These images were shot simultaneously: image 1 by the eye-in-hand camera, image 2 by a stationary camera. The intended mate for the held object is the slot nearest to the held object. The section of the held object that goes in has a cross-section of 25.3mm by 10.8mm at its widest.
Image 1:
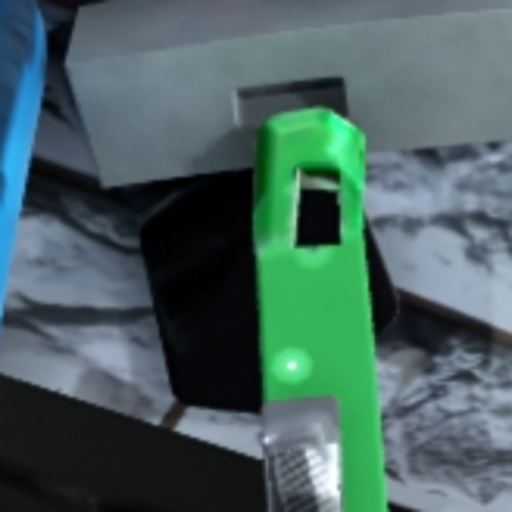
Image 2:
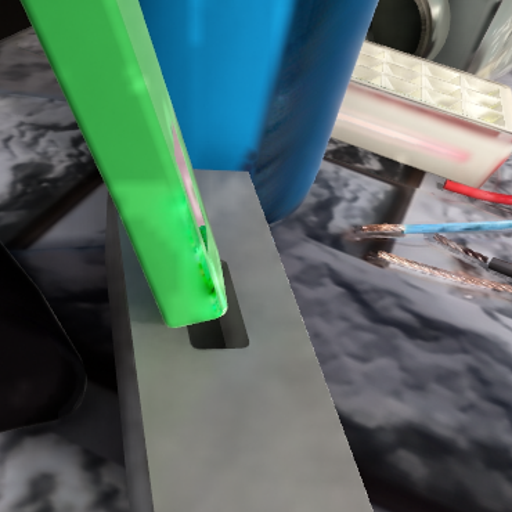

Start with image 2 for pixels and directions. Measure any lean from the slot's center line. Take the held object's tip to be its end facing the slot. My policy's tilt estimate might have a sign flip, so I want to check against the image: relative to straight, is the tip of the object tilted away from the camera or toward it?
The tip is tilted away from the camera.

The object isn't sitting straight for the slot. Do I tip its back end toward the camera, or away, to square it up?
Away

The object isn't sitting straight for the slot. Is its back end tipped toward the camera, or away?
Toward

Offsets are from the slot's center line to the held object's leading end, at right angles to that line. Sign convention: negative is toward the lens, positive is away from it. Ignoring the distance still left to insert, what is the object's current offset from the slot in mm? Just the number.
-4

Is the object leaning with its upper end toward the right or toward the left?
Its upper end is leaning toward the left.

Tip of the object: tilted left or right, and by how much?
Right by 23°

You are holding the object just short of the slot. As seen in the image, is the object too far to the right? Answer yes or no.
No

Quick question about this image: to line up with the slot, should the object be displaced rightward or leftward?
It should be displaced rightward.

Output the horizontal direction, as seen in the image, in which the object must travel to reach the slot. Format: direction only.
right

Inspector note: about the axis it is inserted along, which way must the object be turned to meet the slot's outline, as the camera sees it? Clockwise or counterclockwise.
counterclockwise

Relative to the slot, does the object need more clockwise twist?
No.
